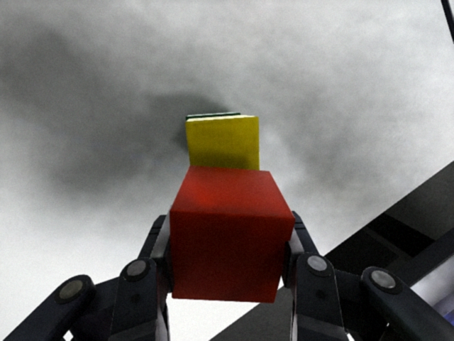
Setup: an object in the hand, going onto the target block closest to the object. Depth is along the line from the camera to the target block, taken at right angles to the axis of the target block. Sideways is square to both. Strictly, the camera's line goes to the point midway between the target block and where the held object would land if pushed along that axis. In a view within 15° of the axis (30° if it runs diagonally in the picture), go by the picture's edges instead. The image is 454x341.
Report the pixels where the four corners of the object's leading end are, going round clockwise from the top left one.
x=189, y=164, x=270, y=170, x=258, y=235, x=188, y=230

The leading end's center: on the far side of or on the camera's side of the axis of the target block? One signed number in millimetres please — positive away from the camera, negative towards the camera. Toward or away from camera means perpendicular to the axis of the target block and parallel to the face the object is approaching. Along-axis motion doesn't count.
25.4

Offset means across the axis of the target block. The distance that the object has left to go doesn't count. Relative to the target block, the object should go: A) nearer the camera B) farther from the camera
A

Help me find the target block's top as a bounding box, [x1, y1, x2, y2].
[184, 116, 260, 192]

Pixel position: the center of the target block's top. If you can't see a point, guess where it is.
x=225, y=155

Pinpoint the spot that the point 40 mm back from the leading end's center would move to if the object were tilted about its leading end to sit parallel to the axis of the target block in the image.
x=238, y=239

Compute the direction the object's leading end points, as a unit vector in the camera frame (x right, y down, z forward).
[-0.01, -0.38, 0.92]

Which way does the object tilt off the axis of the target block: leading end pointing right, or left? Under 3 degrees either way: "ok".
Right

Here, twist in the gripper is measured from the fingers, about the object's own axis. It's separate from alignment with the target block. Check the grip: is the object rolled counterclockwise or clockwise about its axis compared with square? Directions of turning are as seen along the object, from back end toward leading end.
Clockwise

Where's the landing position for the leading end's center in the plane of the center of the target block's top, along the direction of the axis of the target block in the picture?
x=223, y=192

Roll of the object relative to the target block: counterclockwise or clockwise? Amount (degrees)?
Clockwise, 8 degrees

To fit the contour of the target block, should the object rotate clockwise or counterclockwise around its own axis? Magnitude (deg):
Counterclockwise, 8 degrees

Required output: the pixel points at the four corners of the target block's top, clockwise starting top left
x=184, y=121, x=259, y=116, x=260, y=185, x=192, y=192

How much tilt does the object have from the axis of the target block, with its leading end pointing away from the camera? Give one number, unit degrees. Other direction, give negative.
-3

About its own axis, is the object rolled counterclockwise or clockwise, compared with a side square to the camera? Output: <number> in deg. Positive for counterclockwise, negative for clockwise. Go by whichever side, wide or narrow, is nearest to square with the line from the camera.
-6

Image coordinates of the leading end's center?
x=226, y=202
